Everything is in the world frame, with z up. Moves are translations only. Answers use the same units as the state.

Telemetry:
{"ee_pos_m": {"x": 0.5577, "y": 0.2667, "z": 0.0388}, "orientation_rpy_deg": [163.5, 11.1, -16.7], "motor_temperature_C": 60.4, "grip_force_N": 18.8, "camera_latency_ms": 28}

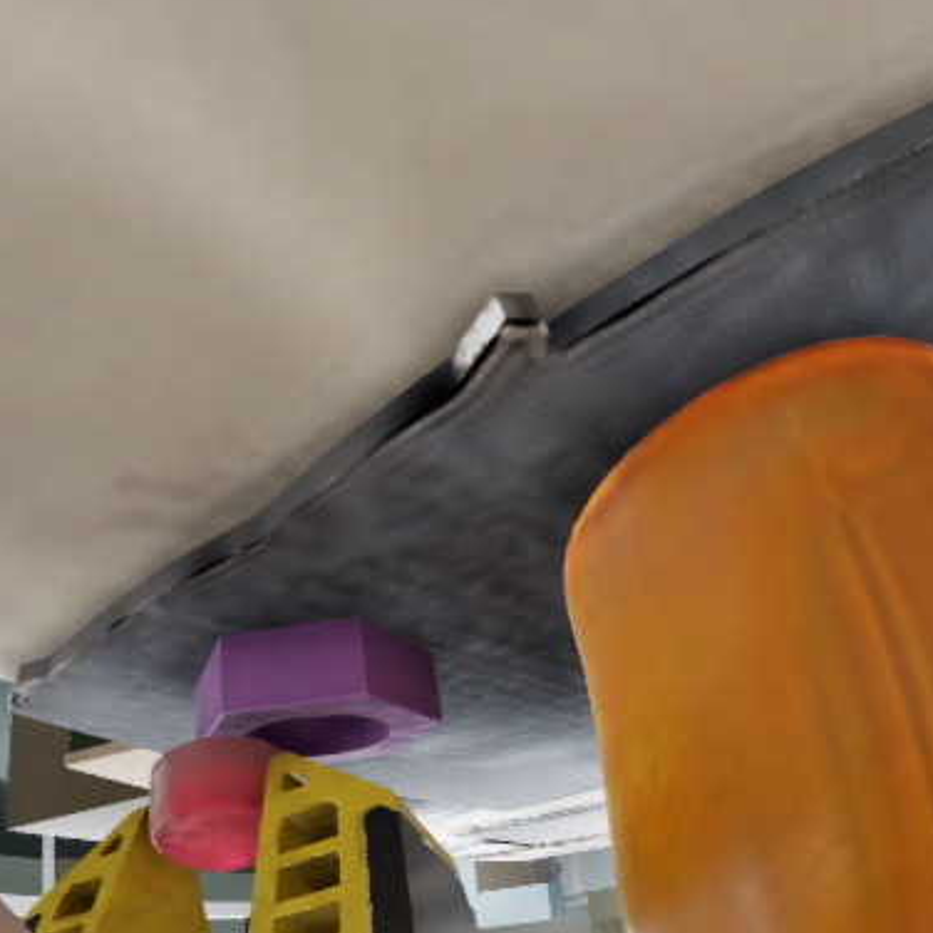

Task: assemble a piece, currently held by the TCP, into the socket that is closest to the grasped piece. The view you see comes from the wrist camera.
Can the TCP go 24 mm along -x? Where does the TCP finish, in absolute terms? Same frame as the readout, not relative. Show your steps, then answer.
Now at {"x": 0.5577, "y": 0.2667, "z": 0.0388}
Move by {"x": -0.0240, "y": 0.0000, "z": 0.0000}
x: 0.5577 - 0.0240 = 0.5337
y: 0.2667 + 0.0000 = 0.2667
z: 0.0388 + 0.0000 = 0.0388
Final answer: {"x": 0.5337, "y": 0.2667, "z": 0.0388}
